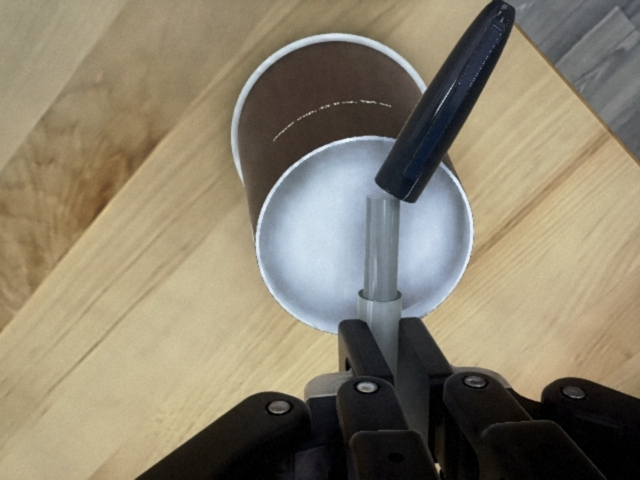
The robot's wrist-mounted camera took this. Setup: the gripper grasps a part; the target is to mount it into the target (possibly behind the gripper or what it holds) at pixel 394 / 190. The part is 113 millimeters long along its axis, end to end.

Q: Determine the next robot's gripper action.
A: Swing the part's rear end 28 degrees to the left, pivoting on its leading end. Move the part 0.18 cm to the right. Then slide it straight in.
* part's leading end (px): (383, 196)
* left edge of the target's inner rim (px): (377, 180)
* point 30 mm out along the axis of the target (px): (339, 283)
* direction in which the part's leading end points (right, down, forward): [0.01, -0.97, -0.25]
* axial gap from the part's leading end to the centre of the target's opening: 0.26 cm
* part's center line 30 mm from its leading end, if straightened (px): (328, 288)
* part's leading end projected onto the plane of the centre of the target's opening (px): (388, 187)
